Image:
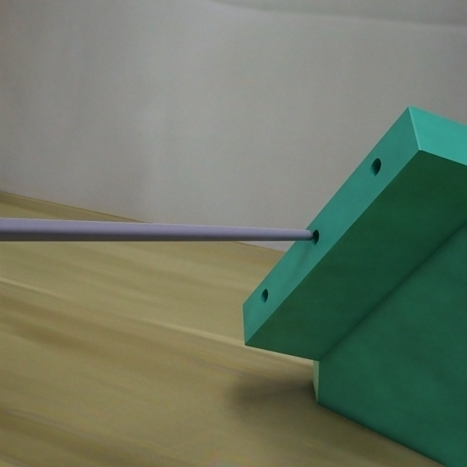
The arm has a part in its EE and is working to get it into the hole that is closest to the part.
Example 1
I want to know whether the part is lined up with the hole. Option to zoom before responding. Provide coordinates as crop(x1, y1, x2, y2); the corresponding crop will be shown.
crop(240, 180, 340, 280)
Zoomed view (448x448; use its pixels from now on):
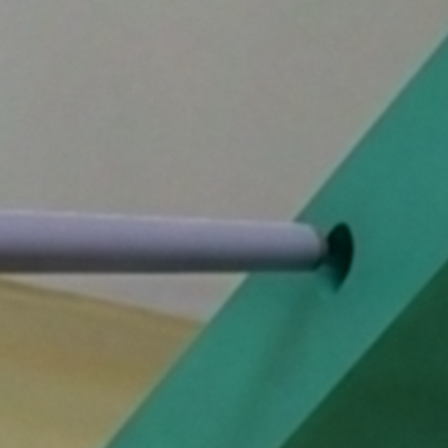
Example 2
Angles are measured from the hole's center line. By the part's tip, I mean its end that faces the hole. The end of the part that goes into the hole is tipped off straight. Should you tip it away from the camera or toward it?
toward
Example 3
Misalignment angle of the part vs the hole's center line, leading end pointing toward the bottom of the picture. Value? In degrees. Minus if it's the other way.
-10.3
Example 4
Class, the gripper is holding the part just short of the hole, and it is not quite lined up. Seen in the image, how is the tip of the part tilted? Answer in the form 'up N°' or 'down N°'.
up 10.3°
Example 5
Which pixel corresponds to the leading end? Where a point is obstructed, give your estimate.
x=313, y=248
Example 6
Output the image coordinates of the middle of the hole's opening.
x=334, y=261
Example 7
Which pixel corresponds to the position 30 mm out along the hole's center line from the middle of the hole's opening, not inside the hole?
x=17, y=173
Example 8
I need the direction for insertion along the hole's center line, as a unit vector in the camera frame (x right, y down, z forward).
[0.90, 0.24, 0.35]
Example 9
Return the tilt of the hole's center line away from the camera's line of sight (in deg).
63.8
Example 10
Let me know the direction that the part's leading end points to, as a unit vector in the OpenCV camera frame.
[0.78, 0.01, 0.63]
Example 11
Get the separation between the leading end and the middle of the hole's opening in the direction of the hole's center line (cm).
0.2
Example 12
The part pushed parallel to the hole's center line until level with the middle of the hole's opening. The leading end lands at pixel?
x=334, y=254
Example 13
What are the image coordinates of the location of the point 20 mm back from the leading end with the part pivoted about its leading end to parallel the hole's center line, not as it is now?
x=103, y=190
